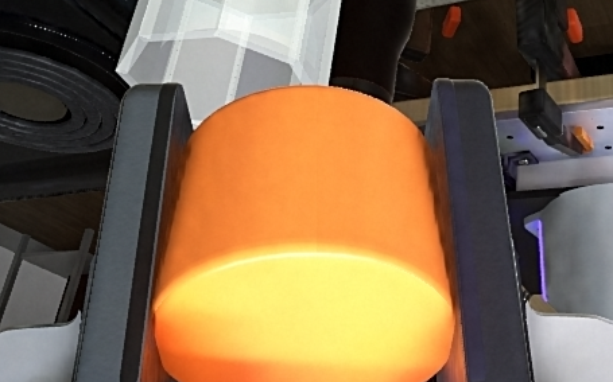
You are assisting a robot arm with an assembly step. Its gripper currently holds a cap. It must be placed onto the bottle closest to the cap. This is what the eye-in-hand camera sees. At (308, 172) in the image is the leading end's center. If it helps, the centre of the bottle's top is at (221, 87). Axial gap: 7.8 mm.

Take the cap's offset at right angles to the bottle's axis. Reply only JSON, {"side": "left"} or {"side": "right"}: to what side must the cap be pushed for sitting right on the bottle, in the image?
{"side": "left"}
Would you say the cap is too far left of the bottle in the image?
No
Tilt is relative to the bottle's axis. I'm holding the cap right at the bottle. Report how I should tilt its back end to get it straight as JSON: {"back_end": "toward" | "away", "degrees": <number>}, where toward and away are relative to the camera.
{"back_end": "away", "degrees": 18}
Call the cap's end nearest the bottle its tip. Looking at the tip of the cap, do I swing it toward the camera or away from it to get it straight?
Toward
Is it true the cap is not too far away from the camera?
No
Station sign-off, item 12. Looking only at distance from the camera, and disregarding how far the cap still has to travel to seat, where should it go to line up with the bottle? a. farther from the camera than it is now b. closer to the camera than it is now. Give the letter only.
b
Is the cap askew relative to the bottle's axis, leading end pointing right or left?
left
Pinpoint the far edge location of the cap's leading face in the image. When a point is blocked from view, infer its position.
(292, 247)
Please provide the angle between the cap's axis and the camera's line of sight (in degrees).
49°
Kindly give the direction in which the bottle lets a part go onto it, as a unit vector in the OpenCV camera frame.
[0.11, -0.83, 0.54]
